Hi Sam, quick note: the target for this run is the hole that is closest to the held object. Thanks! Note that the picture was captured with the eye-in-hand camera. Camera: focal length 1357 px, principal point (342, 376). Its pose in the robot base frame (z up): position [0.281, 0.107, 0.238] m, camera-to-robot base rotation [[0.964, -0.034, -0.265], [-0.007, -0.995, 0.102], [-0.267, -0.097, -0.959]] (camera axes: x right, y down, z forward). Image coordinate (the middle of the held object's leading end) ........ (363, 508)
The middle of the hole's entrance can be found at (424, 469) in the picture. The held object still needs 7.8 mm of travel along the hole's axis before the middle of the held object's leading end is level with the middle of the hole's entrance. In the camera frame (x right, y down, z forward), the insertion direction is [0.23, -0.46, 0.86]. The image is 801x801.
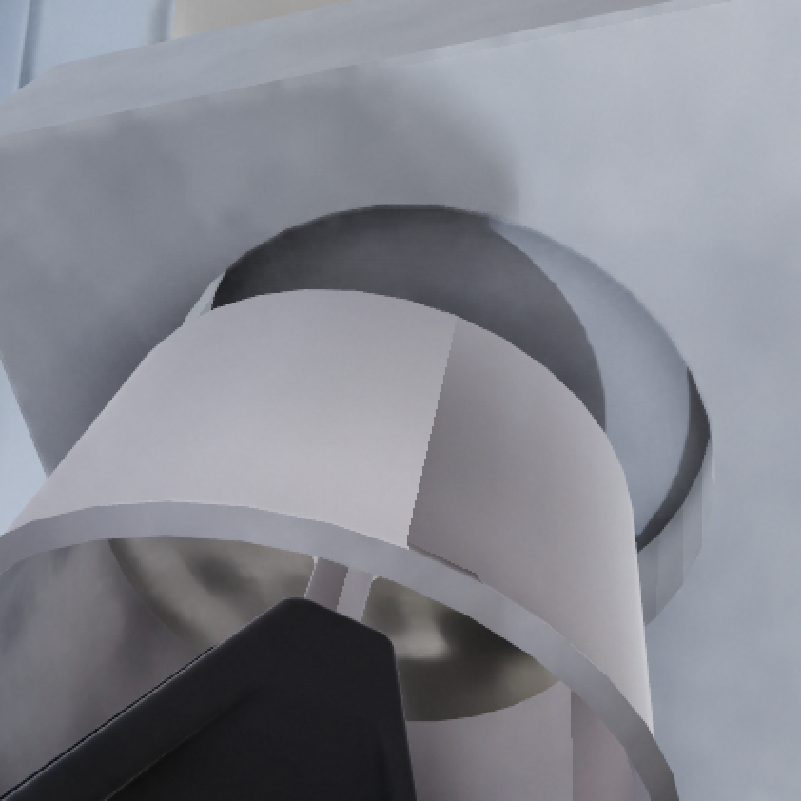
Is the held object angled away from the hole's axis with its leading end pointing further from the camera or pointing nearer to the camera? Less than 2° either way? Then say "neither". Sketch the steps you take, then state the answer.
If it were straight, the held object would be seen about 35° from end-on
It's seen about 46° from end-on
Its tail end leans 46 - 35 = 11° further from the camera, so its leading end points nearer to the camera
So: nearer

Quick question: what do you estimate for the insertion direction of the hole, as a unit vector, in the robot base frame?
[0.00, 0.54, -0.84]

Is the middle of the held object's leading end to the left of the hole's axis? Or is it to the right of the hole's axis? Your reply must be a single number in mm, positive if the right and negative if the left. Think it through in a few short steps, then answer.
Leading end at (363, 508), hole at (424, 469)
Gap along the axis ≈ 7.8 mm
Pushed straight in, it lands at (378, 469)
Its miss has a component of 43.1 px to the left
Scale that way ≈ 9.09 px/mm
Offset = 43.1 / 9.09 = 4.7 mm
So: -4.7

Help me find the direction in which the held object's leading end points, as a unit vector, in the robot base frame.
[0.03, 0.69, -0.73]

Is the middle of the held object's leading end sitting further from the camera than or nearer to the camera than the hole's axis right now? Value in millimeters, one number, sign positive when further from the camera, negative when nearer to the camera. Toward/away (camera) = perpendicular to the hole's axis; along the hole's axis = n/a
2.1

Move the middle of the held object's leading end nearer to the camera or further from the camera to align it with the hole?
nearer

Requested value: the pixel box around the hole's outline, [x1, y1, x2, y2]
[158, 204, 715, 691]

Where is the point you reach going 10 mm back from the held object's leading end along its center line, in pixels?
(342, 576)

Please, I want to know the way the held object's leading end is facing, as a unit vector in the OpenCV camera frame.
[0.22, -0.61, 0.76]

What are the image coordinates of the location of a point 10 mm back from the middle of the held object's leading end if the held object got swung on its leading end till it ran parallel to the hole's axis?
(341, 562)

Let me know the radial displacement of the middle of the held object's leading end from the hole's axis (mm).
5.2 mm
